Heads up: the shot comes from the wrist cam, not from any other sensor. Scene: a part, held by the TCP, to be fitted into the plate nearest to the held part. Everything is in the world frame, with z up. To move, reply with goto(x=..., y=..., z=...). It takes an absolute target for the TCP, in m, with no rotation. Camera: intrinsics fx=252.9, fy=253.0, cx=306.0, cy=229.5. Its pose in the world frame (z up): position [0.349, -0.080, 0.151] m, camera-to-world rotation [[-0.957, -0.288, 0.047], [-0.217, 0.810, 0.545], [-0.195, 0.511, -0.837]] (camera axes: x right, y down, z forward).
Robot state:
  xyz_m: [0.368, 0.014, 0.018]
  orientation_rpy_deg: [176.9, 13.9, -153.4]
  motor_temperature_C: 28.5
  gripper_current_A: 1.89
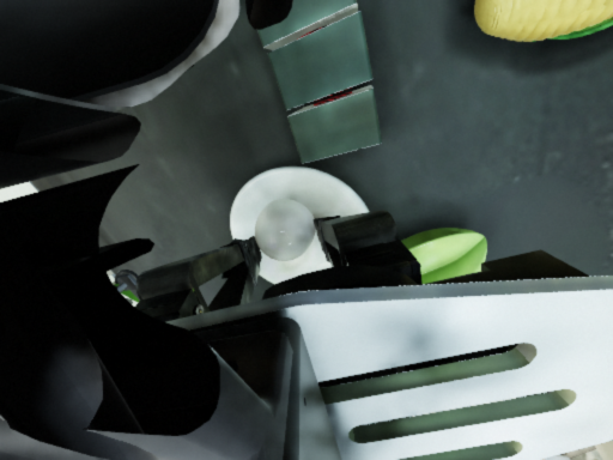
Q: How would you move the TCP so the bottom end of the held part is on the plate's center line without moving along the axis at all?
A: goto(x=0.359, y=0.024, z=0.018)
